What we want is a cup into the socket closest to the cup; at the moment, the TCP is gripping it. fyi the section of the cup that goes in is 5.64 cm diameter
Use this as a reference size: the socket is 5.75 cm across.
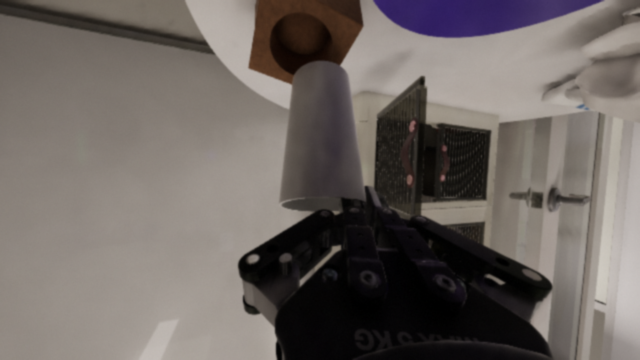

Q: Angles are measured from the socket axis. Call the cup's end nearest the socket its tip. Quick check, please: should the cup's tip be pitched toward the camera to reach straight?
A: No

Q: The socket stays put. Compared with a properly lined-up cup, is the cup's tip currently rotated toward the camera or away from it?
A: The tip is rotated 8° toward the camera.

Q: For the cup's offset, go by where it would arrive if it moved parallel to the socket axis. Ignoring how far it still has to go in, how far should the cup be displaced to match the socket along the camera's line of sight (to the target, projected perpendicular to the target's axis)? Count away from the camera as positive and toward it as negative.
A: -12.8 mm

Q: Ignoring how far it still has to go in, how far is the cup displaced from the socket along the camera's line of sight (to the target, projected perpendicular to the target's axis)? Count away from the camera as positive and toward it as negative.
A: +12.8 mm

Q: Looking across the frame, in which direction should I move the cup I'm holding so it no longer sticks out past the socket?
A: To the left.

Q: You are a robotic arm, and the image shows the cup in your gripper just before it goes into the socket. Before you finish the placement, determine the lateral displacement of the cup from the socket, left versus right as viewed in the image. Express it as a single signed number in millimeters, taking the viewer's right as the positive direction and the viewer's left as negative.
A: +18.7 mm

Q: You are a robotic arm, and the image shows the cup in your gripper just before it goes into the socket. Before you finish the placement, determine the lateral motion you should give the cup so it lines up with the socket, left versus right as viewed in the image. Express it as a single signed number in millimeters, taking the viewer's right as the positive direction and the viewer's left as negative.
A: -18.7 mm
